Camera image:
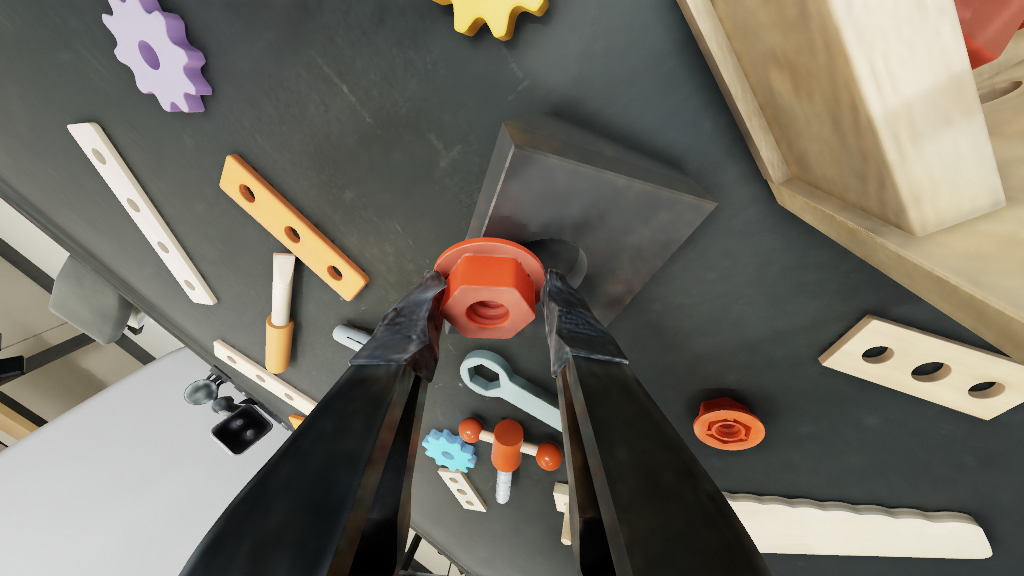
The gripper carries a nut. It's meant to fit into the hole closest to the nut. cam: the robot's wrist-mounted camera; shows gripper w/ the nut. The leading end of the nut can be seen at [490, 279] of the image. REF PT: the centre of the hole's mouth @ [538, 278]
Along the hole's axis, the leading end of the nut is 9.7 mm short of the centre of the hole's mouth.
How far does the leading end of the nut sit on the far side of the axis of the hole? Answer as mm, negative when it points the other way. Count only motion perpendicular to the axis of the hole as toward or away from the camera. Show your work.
Leading end at [490, 279], hole at [538, 278]
Gap along the axis ≈ 9.7 mm
Pushed straight in, it lands at [485, 258]
Its miss has a component of 34.5 px towards the camera
Scale that way ≈ 1.97 px/mm
Offset = 34.5 / 1.97 = 17.5 mm
=> -17.5
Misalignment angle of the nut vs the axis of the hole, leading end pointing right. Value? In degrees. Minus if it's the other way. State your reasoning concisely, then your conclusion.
Leading end at [490, 279]
10 mm back along its center line: [488, 305]
If it were straight, that would be at [495, 304]
The difference has a component of 7.1 px left
At about 3.47 px/mm, that's 7.1 / 3.47 = 2.0 mm
Its rear end leans asin(2.0 / 10) = 12° that way, so its leading end points right
=> 12
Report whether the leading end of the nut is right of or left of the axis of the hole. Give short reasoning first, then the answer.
Leading end at [490, 279], hole at [538, 278]
Gap along the axis ≈ 9.7 mm
Pushed straight in, it lands at [485, 258]
Its miss has a component of 44.8 px left
Scale that way ≈ 2.86 px/mm
Offset = 44.8 / 2.86 = 15.7 mm
=> left
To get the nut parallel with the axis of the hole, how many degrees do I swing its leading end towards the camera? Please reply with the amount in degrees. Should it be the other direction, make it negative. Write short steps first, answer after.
Leading end at [490, 279]
10 mm back along its center line: [488, 305]
If it were straight, that would be at [495, 304]
The difference has a component of 1.0 px towards the camera
At about 2.18 px/mm, that's 1.0 / 2.18 = 0.5 mm
Its rear end leans asin(0.5 / 10) = 3° that way, so its leading end points away from the camera
=> 3
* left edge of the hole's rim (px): [490, 293]
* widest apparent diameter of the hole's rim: 103 px
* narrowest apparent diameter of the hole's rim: 66 px
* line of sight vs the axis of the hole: 50°
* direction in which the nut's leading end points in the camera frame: [0.00, -0.75, 0.66]
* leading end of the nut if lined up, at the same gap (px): [545, 298]
